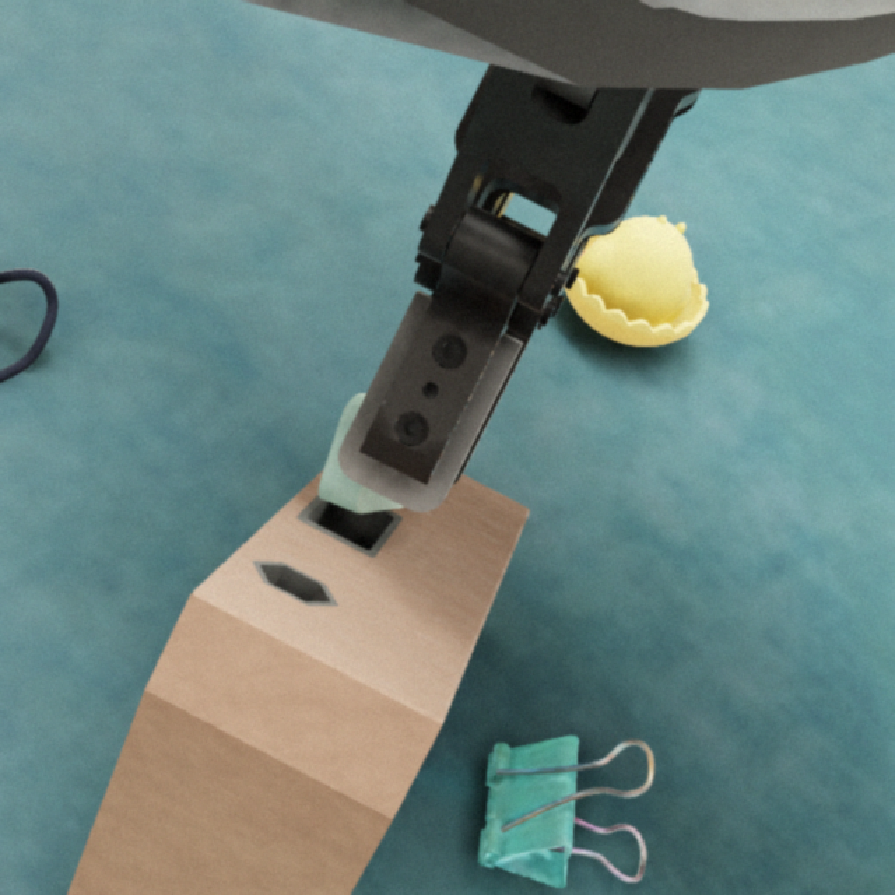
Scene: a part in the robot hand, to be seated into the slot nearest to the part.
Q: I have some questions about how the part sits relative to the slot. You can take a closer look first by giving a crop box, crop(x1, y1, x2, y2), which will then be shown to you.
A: crop(260, 400, 430, 570)
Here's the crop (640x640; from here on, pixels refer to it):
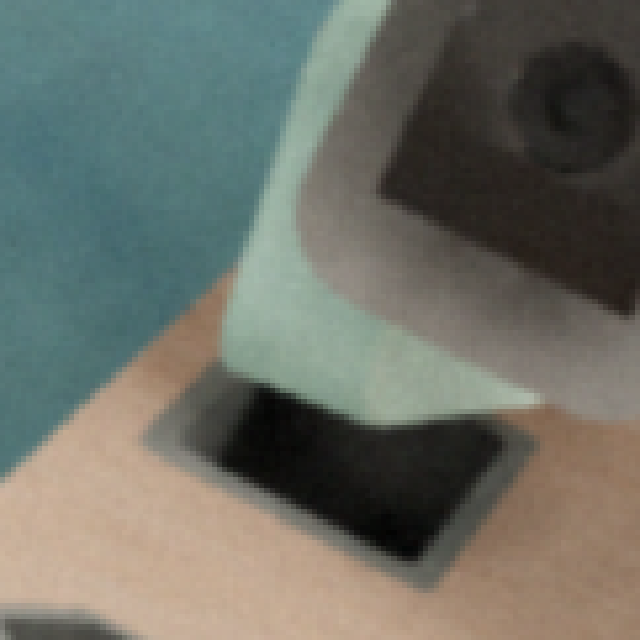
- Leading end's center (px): (387, 384)
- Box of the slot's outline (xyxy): [171, 326, 509, 567]
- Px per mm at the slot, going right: 18.8
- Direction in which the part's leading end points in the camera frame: [-0.30, 0.95, 0.14]
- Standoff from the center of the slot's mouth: 3.8 mm
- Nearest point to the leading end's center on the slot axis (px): (378, 379)
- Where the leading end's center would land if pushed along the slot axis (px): (356, 446)
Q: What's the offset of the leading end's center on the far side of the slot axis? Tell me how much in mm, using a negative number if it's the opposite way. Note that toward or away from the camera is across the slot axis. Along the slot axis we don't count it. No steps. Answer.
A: -0.1
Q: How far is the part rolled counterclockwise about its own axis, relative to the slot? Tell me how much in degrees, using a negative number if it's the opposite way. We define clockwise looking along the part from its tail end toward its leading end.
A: -15.6
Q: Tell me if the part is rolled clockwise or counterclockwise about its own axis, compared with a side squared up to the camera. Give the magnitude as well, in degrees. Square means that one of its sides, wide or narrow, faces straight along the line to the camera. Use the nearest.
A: Clockwise, 21.6°
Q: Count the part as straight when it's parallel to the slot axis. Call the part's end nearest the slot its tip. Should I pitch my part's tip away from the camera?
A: Yes.
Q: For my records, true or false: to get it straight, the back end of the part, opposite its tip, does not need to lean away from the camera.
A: True
